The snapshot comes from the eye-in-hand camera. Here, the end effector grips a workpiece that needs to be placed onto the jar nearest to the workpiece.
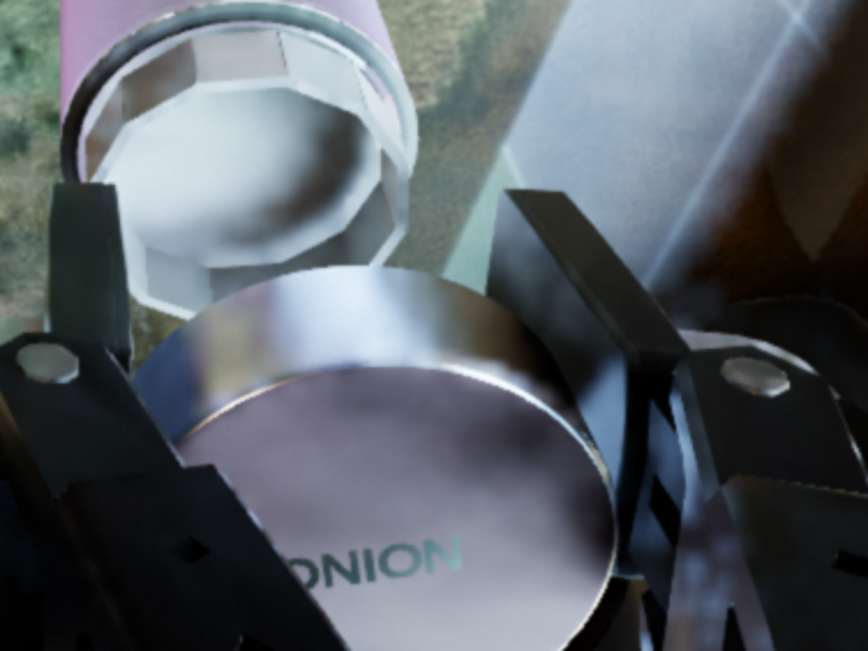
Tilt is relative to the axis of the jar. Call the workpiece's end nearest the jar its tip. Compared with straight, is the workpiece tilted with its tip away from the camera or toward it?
It's tilted with its tip away from the camera.
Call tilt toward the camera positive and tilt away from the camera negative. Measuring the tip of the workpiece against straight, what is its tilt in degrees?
-5°
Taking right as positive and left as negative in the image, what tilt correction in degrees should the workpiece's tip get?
2°
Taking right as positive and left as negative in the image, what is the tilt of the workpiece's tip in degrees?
-2°
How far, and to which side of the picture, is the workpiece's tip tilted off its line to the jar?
2° to the left
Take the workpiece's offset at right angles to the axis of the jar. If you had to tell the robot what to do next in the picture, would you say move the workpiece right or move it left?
I'd say move it left.
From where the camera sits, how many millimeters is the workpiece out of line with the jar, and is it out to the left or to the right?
4.4 mm, to the right
